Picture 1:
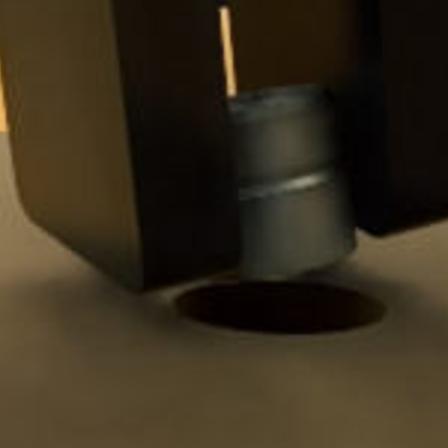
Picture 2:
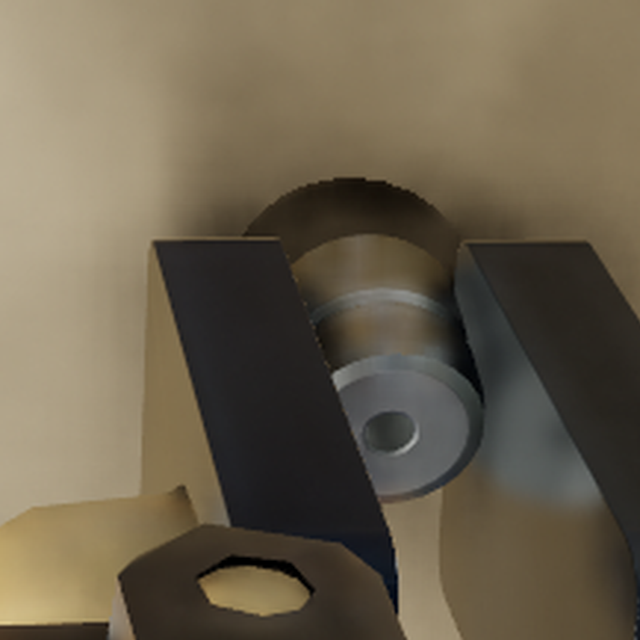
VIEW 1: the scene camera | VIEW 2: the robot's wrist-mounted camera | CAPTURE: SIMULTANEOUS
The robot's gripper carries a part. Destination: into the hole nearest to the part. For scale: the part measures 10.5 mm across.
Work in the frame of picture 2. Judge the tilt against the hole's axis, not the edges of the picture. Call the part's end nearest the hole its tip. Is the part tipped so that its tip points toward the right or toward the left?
Its tip points toward the left.
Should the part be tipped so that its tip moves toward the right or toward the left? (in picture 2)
Its tip should move toward the right.
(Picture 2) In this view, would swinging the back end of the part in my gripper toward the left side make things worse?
No
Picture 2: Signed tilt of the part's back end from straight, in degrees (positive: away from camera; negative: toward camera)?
+10°
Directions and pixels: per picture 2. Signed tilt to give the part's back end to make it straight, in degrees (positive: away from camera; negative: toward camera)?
-10°
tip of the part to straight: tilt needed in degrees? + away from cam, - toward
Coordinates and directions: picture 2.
+10°
